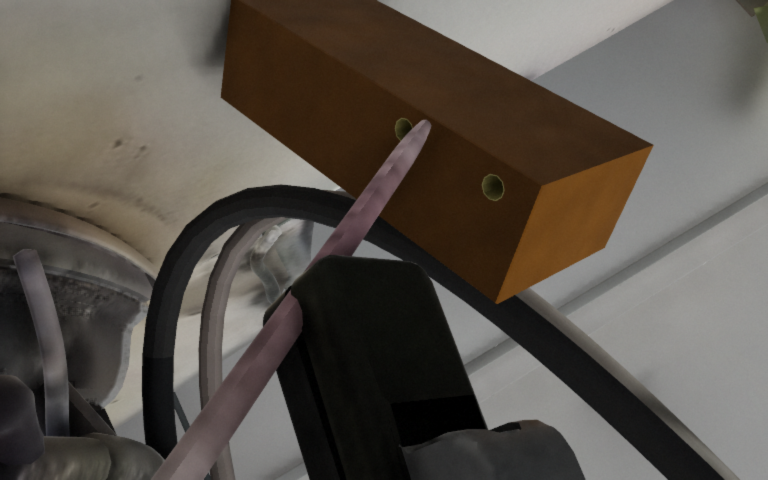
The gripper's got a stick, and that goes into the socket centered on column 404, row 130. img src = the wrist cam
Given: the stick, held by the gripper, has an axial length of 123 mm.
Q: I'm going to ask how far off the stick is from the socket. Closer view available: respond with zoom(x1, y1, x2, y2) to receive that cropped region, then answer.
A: zoom(280, 40, 550, 310)
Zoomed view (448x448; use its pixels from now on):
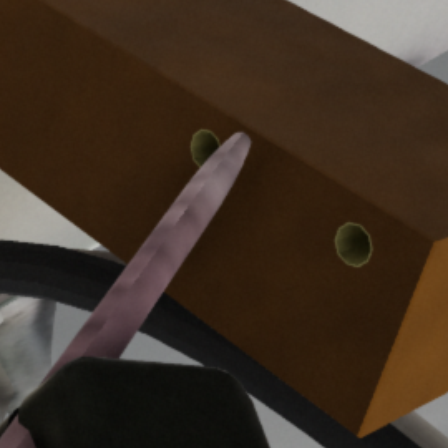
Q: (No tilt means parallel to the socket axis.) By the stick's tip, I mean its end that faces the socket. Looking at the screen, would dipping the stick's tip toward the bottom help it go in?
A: Yes
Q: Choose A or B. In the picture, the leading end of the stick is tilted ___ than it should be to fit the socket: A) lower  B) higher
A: B
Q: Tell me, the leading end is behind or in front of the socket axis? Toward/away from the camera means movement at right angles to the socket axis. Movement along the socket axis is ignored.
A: In front
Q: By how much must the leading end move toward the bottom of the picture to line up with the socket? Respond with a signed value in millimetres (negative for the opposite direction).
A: 0
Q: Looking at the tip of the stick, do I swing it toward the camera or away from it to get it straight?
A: Toward
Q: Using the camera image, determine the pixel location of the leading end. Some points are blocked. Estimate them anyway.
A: [240, 141]
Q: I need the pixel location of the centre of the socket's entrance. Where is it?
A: [205, 150]
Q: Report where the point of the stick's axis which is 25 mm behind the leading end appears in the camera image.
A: [175, 235]
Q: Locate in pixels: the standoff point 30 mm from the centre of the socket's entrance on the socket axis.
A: [27, 189]
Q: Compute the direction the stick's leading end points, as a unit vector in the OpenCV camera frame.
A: [0.32, -0.52, 0.79]
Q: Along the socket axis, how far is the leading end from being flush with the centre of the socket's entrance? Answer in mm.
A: 5 mm
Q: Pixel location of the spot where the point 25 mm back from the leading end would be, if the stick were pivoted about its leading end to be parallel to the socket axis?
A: [87, 175]
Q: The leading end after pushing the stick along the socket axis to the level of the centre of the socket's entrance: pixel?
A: [268, 135]
